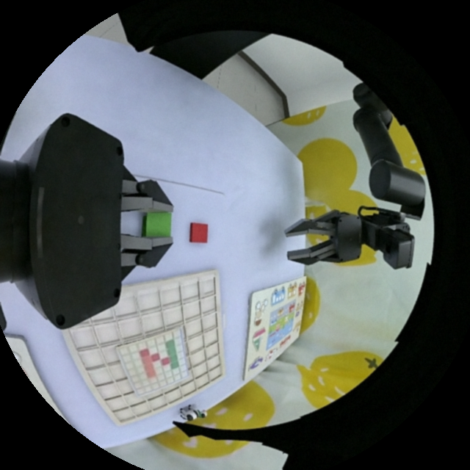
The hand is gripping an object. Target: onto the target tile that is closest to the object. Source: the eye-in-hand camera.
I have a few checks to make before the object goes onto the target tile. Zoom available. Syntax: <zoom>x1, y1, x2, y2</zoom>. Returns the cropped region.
<zoom>100, 170, 200, 270</zoom>
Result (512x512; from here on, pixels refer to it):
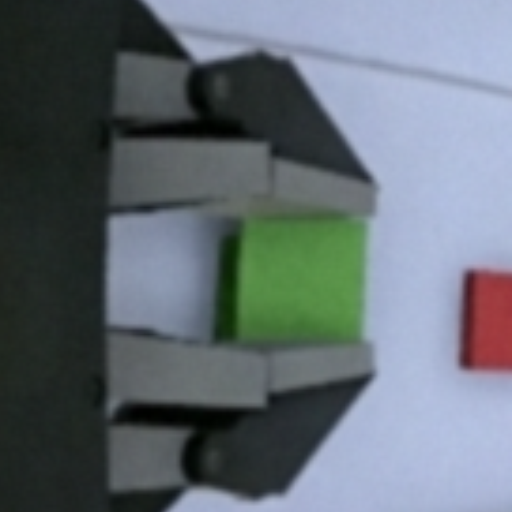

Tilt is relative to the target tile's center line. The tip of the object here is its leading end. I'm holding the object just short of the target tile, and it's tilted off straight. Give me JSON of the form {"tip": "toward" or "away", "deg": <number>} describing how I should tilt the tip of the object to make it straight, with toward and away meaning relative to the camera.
{"tip": "toward", "deg": 15}

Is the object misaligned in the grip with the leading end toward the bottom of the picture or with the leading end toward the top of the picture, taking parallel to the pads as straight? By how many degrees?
Hard to tell from this view: somewhere between 15° up and 44° down. I'd look again from closer, or from another side.

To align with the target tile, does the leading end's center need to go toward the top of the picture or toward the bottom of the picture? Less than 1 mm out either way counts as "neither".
Down
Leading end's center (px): (300, 281)
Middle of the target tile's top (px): (273, 300)
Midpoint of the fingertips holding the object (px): (311, 279)
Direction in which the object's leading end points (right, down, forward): [-0.54, -0.03, 0.84]
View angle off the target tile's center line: 20°
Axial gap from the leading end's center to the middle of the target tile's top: 19.2 mm
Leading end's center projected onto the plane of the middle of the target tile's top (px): (268, 286)
